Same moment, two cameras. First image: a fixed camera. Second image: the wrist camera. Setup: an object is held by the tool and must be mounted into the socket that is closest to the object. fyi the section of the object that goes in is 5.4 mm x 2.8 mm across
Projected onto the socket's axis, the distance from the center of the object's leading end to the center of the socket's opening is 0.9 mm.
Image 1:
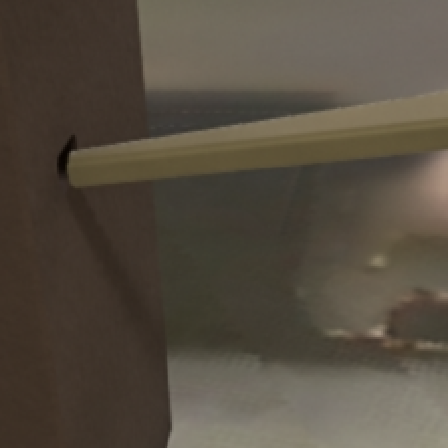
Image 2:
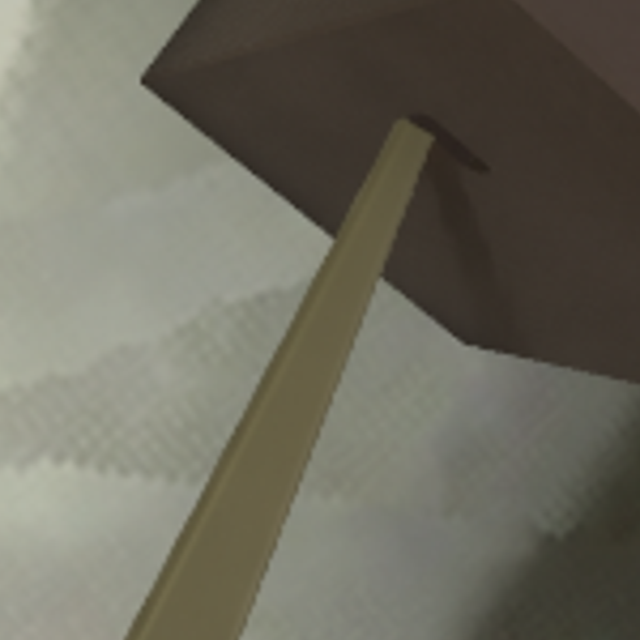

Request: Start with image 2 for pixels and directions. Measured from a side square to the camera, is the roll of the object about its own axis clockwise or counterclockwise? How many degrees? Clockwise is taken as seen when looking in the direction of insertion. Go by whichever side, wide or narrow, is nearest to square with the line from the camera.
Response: clockwise, 15.0°
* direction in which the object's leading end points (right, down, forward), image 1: [-0.99, 0.11, 0.08]
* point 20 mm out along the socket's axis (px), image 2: (273, 388)
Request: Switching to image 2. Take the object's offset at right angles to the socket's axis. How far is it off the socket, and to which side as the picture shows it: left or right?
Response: 2.4 mm to the left
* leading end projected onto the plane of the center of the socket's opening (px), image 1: (59, 169)
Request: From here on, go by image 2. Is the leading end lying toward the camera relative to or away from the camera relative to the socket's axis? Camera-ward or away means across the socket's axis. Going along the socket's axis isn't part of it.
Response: toward
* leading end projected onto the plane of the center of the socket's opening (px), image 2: (423, 117)
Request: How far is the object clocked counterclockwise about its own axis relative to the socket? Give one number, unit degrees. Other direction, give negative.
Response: +4.9
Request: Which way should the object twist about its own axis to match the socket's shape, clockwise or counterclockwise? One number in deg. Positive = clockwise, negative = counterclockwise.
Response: +4.9
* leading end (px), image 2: (415, 128)
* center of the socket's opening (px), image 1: (68, 164)
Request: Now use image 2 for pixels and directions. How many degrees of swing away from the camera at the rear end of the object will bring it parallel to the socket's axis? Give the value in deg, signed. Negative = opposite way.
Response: +0.7
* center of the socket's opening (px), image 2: (449, 143)
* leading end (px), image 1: (69, 170)
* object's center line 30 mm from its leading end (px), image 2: (223, 551)
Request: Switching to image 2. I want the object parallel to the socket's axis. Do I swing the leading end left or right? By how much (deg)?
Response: right, 11.3°
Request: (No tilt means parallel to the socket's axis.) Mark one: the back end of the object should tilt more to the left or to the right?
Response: left
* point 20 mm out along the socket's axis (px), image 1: (298, 166)
